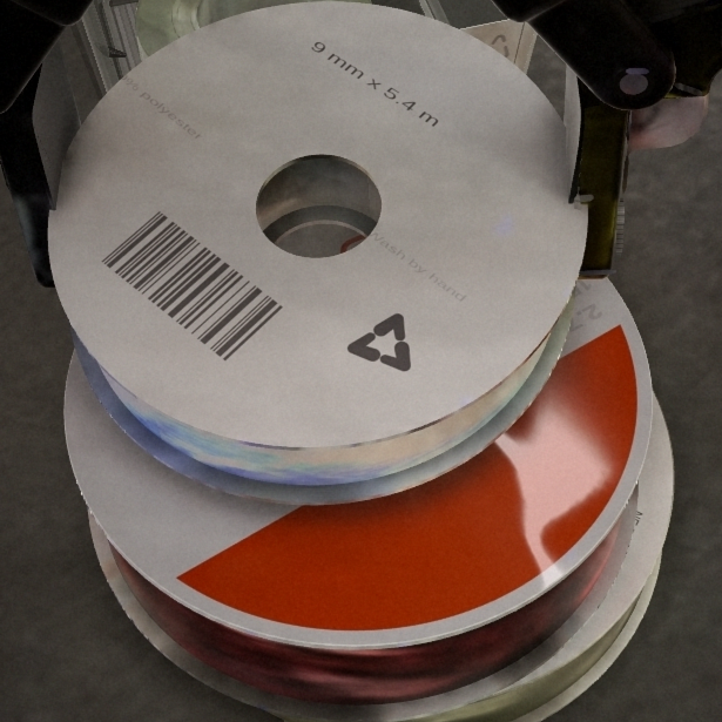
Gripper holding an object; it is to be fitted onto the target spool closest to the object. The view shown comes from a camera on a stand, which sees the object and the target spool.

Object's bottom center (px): [323, 273]
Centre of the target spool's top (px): [360, 379]
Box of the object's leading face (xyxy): [68, 77, 574, 503]
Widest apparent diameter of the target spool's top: 590 px
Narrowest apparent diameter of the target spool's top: 474 px
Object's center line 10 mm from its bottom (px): [318, 239]
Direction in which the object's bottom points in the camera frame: [0.00, 0.53, 0.85]
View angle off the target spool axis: 36.8 degrees
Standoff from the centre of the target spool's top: 18 mm
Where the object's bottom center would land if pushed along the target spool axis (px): [326, 340]
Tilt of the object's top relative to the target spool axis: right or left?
Left
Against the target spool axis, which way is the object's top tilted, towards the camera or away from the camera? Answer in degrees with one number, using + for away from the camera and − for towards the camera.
-7.9
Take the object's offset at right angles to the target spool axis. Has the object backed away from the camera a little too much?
Yes
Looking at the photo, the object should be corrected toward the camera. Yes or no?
Yes
